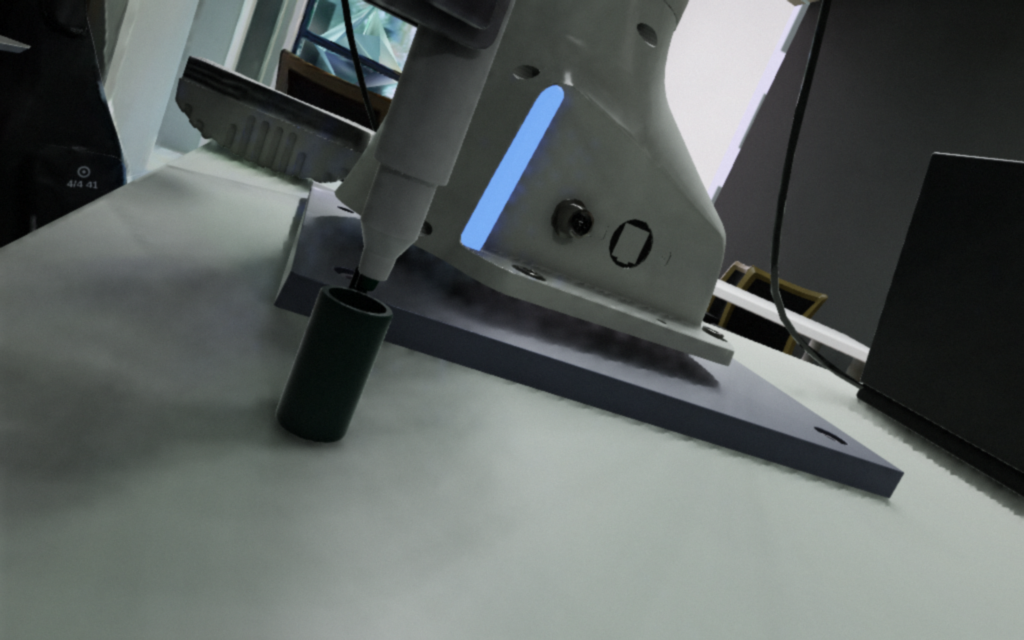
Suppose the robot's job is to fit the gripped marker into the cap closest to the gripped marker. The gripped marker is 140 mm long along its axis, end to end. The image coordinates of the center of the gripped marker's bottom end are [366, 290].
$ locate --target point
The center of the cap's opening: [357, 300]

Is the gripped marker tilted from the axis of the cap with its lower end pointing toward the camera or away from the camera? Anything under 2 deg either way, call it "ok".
away
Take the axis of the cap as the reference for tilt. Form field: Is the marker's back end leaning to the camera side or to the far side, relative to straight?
The back end leans 4.6° to the camera side.
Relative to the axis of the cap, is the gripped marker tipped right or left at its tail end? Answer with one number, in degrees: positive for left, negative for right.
0.9
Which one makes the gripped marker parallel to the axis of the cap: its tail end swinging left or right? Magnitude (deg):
right, 0.9 deg
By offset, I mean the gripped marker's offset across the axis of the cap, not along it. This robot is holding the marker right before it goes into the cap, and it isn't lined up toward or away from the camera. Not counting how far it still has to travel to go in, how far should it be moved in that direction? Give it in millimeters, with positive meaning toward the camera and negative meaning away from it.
+4.0 mm
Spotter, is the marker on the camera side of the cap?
No
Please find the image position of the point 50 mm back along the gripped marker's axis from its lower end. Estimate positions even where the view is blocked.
[441, 83]
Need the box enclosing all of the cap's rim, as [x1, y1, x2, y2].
[328, 288, 386, 313]
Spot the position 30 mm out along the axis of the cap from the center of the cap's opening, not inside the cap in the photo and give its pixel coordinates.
[404, 178]
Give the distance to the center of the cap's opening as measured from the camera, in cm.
16.1 cm
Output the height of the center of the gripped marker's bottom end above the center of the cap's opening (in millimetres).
2.2 mm
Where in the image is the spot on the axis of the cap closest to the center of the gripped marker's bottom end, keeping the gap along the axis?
[361, 292]
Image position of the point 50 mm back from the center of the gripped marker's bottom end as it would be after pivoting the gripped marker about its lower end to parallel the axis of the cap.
[444, 85]
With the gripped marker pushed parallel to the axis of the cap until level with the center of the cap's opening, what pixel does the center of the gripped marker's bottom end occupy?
[363, 298]
